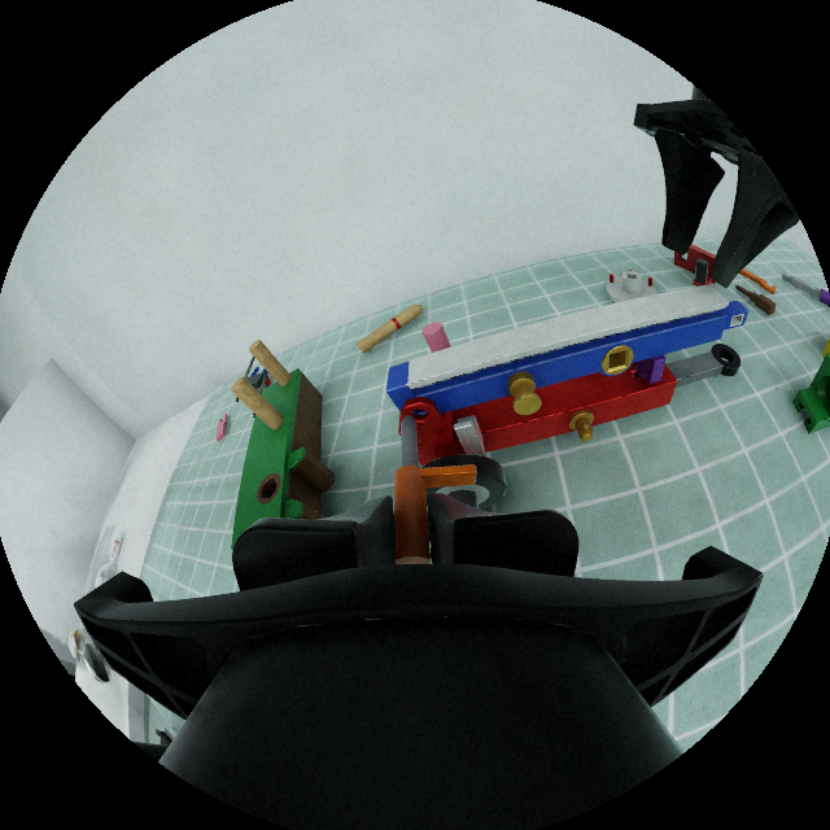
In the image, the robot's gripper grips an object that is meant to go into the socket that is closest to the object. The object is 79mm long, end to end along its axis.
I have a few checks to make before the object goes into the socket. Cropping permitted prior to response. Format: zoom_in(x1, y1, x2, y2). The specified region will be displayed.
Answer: zoom_in(360, 360, 490, 490)
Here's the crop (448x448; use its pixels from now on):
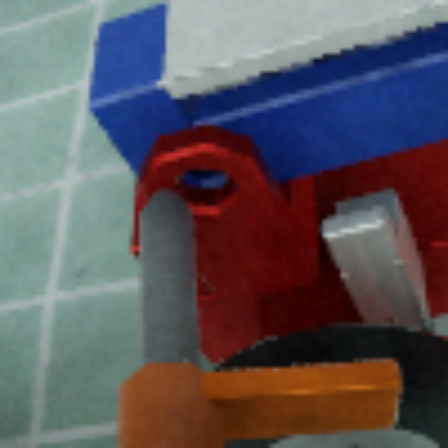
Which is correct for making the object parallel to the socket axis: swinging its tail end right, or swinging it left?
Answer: left
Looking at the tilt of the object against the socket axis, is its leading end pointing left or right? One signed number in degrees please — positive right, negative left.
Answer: -3
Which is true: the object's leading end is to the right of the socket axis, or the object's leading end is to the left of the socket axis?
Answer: left
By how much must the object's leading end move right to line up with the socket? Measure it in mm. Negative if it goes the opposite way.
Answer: 5.9
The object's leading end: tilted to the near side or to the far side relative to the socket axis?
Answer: far side
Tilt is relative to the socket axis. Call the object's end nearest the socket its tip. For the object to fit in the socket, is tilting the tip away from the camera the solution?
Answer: No
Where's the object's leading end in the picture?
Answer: (166, 199)
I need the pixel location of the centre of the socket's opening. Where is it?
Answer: (204, 192)
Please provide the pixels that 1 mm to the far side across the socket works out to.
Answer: 4.2
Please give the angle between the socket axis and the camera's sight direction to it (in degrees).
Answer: 49°
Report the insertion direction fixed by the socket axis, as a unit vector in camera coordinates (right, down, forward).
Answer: [0.03, -0.76, 0.65]
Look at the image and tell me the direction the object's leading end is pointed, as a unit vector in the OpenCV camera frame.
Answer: [-0.03, -0.66, 0.75]
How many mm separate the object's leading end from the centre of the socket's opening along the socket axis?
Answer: 1.5 mm
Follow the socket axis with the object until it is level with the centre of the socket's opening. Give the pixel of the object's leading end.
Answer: (166, 192)
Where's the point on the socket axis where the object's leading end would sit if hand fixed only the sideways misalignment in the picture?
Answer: (204, 200)
